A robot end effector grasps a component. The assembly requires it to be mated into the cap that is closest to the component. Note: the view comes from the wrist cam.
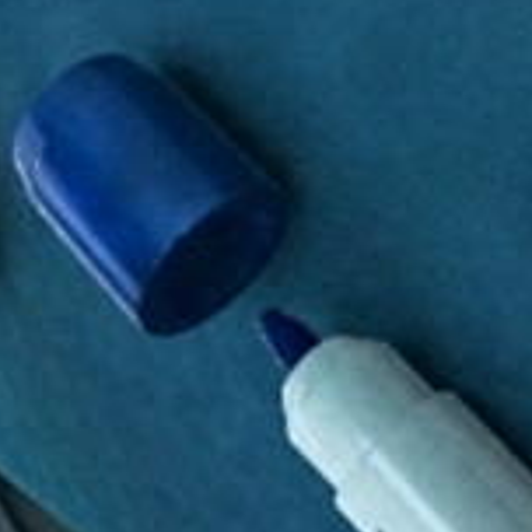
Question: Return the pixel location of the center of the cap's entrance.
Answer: (217, 266)
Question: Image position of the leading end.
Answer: (265, 314)
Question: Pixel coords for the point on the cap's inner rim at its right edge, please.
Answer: (269, 218)
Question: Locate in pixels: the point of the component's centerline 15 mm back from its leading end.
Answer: (359, 412)
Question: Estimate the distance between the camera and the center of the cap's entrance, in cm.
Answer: 9.6 cm
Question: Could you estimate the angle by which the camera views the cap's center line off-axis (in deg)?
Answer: 62
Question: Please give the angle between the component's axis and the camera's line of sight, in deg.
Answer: 66
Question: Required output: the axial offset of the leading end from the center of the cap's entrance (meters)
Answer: 0.007
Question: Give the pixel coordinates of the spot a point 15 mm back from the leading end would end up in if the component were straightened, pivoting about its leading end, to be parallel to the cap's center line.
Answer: (359, 413)
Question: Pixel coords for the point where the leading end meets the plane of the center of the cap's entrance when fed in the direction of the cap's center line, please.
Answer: (225, 272)
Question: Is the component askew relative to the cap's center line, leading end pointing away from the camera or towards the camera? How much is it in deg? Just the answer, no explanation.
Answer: 1° away
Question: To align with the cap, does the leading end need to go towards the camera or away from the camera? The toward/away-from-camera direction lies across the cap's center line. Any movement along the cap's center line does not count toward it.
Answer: Towards
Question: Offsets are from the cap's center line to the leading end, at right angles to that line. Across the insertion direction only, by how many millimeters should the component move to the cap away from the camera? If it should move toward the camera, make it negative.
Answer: -2 mm
